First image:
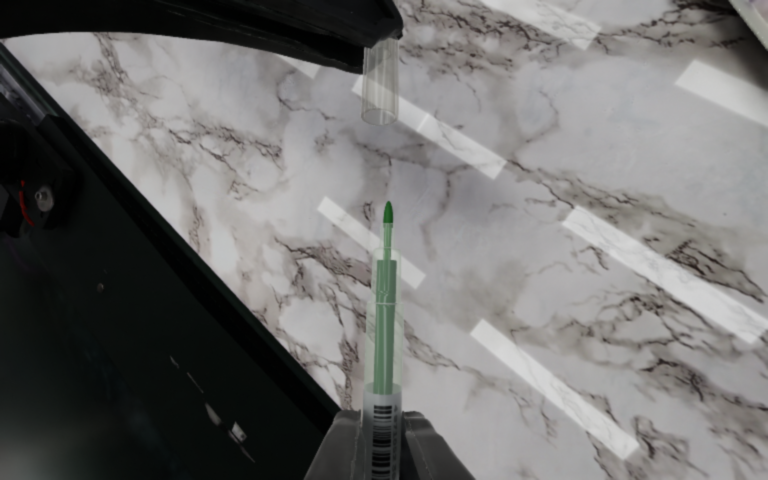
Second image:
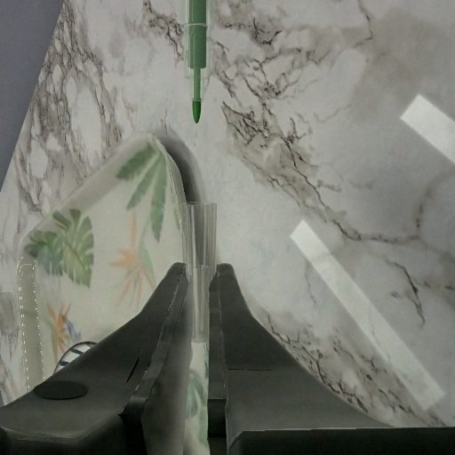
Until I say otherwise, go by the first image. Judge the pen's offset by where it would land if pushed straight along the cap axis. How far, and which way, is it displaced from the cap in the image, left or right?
3 mm right
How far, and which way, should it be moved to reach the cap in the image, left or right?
3 mm left
